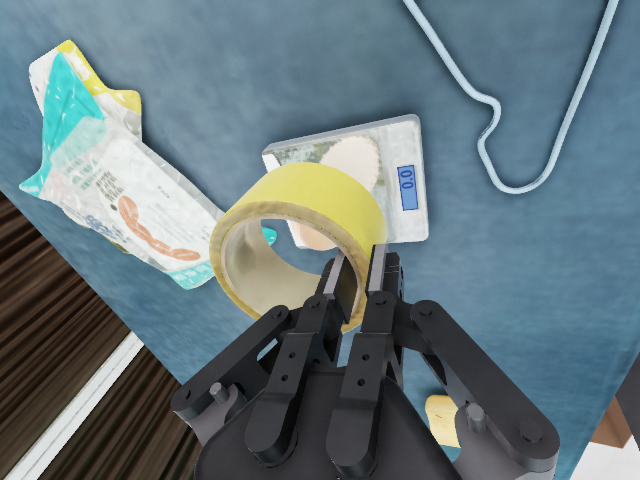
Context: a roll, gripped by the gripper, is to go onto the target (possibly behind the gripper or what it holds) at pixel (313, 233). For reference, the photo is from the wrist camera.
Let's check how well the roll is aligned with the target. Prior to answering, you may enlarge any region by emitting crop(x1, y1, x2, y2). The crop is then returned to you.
crop(200, 130, 410, 340)
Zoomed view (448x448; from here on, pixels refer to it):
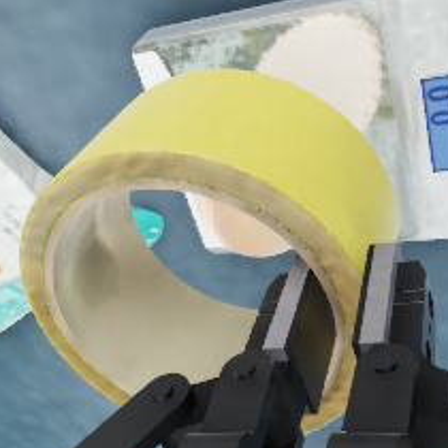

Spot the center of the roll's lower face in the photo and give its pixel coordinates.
[242, 215]

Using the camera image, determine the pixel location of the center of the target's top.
[241, 220]

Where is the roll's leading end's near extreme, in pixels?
[301, 86]

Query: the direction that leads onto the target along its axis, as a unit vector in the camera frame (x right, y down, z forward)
[0.26, -0.61, 0.75]

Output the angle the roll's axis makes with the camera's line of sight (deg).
37 degrees

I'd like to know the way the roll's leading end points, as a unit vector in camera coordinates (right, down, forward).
[0.27, -0.56, 0.79]

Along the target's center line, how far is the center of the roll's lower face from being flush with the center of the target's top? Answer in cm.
0.4 cm

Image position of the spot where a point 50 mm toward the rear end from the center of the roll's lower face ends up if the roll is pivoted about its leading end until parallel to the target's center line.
[193, 322]

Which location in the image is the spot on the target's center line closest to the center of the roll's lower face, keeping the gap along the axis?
[238, 228]

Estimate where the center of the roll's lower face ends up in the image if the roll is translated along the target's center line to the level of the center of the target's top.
[246, 207]

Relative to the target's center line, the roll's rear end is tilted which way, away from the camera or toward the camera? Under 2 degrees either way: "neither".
toward

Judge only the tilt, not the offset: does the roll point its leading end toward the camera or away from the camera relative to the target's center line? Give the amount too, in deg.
away, 4 degrees

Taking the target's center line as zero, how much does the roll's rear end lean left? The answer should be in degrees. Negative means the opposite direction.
2

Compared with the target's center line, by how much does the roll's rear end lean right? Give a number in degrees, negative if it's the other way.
-2

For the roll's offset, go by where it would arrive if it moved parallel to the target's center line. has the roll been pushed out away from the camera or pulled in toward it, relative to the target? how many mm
pulled in toward the camera, 6 mm
